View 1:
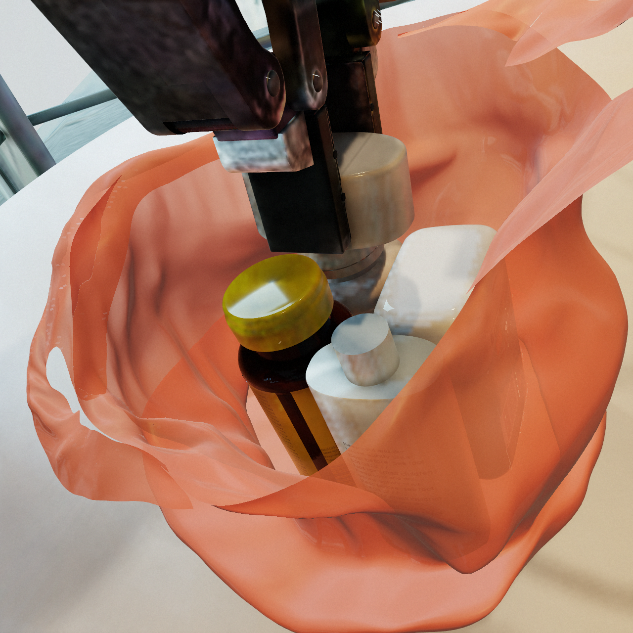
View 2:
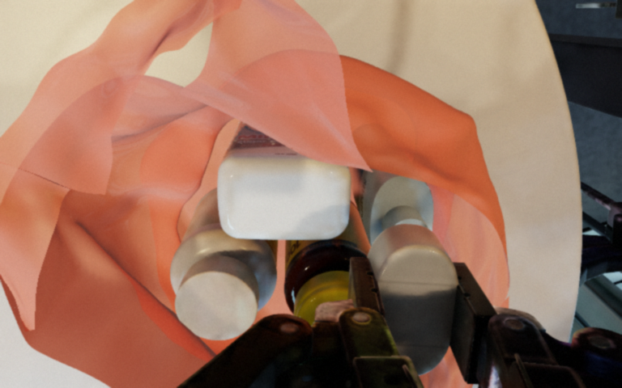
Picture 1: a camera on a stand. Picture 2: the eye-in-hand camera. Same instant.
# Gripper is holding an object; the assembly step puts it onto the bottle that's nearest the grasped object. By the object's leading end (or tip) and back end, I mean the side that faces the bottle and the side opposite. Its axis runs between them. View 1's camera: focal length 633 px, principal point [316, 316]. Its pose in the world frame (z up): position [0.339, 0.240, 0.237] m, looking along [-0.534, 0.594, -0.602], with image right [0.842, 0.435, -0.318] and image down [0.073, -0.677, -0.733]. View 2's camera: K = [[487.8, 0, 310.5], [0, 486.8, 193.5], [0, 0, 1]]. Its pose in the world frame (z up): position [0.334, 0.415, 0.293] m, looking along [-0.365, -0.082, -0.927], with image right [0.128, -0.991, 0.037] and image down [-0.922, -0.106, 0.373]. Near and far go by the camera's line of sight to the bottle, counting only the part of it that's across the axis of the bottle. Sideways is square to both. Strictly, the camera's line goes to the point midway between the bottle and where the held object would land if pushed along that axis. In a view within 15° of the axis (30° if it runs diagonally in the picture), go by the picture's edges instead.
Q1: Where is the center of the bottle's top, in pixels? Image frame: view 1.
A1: [359, 333]
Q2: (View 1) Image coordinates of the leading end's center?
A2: [333, 221]
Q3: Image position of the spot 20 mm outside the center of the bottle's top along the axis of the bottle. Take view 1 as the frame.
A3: [340, 282]
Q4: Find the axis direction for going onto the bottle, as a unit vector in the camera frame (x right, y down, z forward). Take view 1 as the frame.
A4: [0.32, 0.73, 0.60]
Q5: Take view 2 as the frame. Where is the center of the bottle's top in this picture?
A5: [409, 238]
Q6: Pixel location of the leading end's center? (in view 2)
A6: [402, 285]
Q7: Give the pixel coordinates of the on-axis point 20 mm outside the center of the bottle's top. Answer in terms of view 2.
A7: [420, 262]
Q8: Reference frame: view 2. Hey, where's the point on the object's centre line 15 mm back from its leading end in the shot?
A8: [410, 306]
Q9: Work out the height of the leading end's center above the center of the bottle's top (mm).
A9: 34.3
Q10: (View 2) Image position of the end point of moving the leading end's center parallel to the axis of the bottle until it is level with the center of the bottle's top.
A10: [385, 240]
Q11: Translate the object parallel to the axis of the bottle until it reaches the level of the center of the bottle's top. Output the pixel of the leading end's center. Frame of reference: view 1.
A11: [366, 311]
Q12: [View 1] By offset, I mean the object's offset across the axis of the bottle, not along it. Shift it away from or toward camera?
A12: Toward
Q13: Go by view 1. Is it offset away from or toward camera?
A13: Away
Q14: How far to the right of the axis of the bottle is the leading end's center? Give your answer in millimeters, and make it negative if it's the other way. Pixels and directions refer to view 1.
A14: 4.5
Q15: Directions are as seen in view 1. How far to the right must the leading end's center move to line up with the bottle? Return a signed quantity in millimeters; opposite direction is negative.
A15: -4.5
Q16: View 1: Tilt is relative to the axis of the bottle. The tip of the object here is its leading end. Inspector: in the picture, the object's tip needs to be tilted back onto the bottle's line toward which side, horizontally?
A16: Right
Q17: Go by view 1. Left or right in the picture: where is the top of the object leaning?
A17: Right
